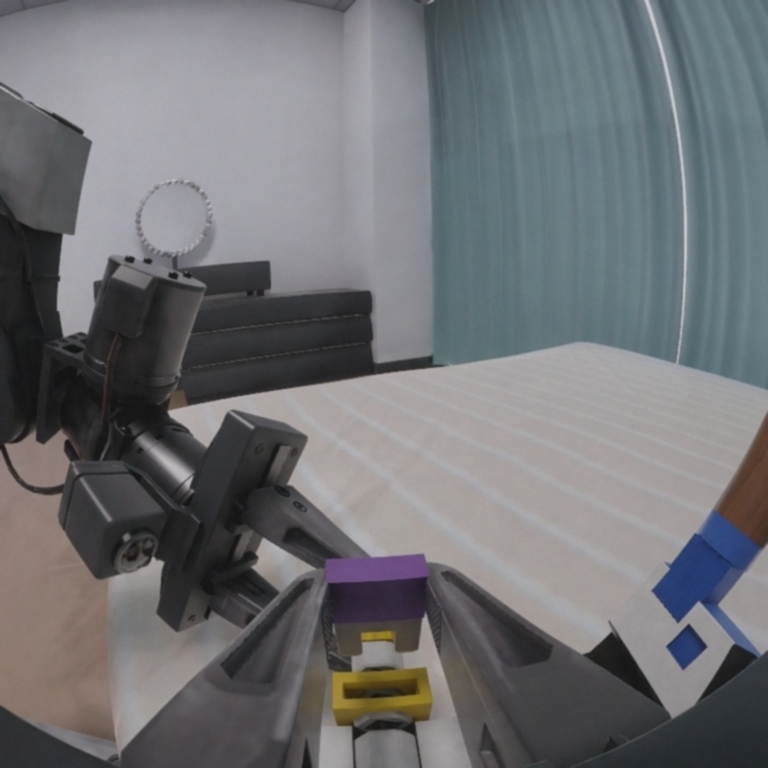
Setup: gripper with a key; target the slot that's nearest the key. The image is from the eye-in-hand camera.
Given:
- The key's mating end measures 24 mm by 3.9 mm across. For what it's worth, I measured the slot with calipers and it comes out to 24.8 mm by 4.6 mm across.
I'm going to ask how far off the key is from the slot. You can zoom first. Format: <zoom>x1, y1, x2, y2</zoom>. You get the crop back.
<zoom>240, 510, 470, 740</zoom>
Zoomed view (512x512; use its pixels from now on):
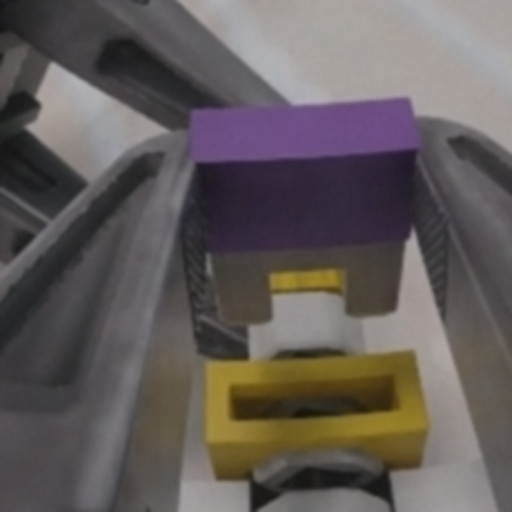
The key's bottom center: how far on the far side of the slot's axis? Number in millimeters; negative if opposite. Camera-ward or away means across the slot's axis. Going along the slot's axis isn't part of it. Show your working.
Bottom at (308, 317), slot at (314, 399)
Gap along the axis ≈ 14.9 mm
Pushed straight in, it lands at (310, 365)
Its miss has a component of 34.1 px away from the camera
Scale that way ≈ 5.37 px/mm
Offset = 34.1 / 5.37 = 6.4 mm
Answer: +6.4
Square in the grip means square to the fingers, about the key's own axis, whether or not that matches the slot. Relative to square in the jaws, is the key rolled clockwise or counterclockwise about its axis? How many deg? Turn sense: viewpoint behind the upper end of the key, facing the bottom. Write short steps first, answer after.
Across its bottom, its midline runs from (227, 321) to (389, 310)
Square in the fingers, that would run from (227, 319) to (389, 311)
So it's rolled about 1° counterclockwise
Answer: 1° counterclockwise
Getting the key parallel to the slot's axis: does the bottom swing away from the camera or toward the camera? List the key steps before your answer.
If it were straight, the key would be seen about 32° from end-on
It's seen about 29° from end-on
Its upper end leans 32 - 29 = 3° toward the camera, so its bottom points away from the camera
Answer: Toward
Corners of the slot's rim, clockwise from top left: (229, 385), (395, 375), (401, 409), (229, 419)
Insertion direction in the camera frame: [0.01, 0.96, 0.29]
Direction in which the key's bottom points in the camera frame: [0.00, 0.94, 0.35]
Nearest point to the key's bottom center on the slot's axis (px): (312, 353)
